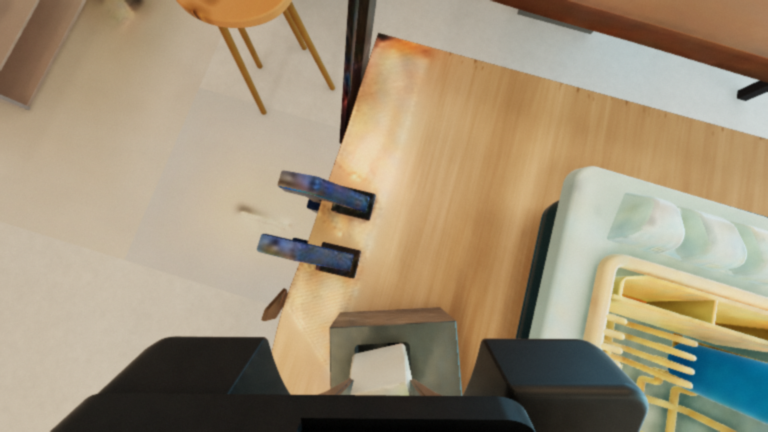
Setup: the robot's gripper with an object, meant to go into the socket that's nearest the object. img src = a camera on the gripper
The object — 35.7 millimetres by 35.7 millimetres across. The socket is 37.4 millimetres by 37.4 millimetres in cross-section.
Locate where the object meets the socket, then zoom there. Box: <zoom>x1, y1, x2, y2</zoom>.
<zoom>300, 302, 430, 432</zoom>
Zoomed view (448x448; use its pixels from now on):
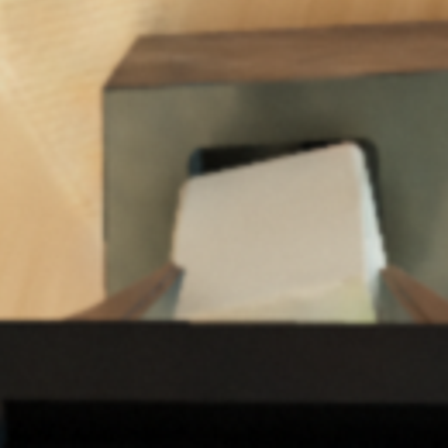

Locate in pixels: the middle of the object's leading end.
(288, 258)

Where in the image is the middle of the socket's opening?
(286, 245)

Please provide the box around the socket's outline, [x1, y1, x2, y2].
[187, 137, 389, 356]

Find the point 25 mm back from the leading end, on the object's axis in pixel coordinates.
(288, 314)

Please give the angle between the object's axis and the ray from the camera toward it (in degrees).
18 degrees

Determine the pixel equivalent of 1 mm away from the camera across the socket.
5.5

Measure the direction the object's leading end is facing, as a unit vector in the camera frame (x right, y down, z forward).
[0.00, 0.21, 0.98]

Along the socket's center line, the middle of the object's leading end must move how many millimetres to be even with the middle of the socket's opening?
4 mm

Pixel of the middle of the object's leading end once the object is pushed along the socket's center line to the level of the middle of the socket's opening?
(287, 249)

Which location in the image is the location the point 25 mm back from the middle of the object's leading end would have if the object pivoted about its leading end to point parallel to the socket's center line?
(290, 326)

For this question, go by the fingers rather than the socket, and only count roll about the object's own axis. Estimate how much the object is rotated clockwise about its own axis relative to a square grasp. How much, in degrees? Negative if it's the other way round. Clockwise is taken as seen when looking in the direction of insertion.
-12

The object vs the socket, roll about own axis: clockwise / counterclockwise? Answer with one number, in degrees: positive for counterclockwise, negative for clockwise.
9

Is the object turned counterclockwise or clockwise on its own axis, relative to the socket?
Counterclockwise

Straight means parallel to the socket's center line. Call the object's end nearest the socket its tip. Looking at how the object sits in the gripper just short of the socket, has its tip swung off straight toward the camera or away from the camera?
Its tip has swung 4° away from the camera.

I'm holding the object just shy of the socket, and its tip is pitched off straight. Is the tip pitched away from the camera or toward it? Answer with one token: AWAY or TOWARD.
AWAY

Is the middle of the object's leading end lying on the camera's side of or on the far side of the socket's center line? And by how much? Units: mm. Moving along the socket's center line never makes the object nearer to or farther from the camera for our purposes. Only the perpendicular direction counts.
Far side, 1 mm
